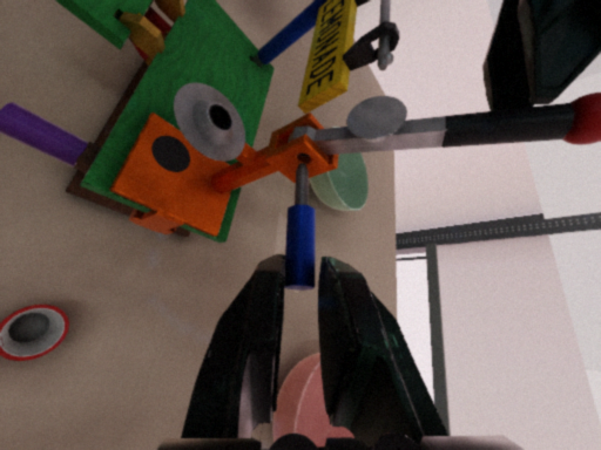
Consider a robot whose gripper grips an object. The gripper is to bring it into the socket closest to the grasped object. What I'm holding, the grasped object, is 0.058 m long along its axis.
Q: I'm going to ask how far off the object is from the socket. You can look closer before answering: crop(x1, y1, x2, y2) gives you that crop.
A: crop(240, 110, 360, 230)
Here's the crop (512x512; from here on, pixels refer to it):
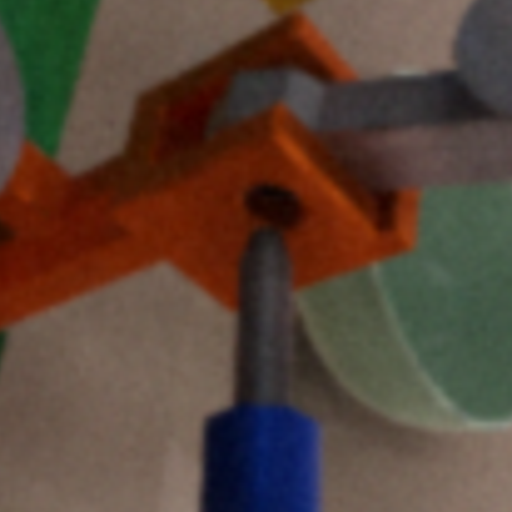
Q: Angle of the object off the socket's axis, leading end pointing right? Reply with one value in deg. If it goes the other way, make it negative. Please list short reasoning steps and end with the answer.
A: Leading end at [266, 234]
30 mm back along its center line: [259, 479]
If it were straight, that would be at [221, 474]
The difference has a component of 38.6 px right
At about 9.71 px/mm, that's 38.6 / 9.71 = 4.0 mm
Its rear end leans asin(4.0 / 30) = 8° that way, so its leading end points left
Final answer: -8
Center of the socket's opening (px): [270, 207]
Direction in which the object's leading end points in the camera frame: [0.02, -0.92, 0.38]
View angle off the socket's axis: 52 degrees
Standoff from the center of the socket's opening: 2.3 mm
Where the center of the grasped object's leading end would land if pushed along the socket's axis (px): [269, 218]
